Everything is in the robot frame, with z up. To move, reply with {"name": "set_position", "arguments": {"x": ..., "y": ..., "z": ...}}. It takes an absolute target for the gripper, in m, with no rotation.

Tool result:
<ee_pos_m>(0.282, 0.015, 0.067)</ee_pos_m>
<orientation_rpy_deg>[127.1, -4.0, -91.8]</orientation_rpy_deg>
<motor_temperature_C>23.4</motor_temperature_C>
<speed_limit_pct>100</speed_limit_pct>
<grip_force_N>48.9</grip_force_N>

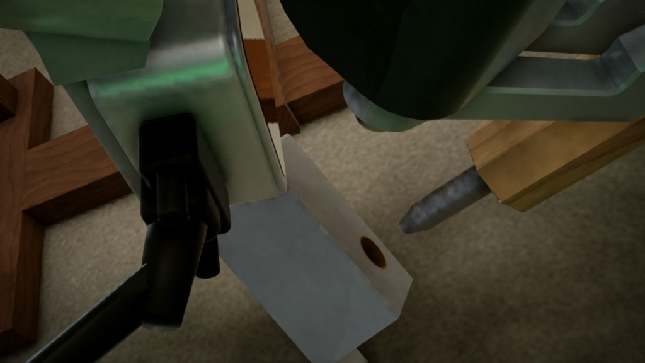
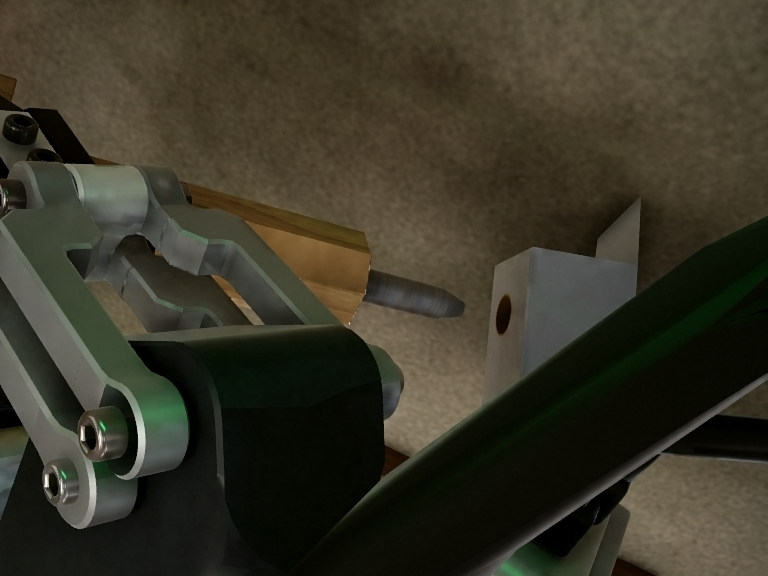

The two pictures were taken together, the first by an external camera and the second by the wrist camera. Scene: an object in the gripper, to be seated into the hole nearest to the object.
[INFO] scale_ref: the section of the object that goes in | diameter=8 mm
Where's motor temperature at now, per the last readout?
23.4 C
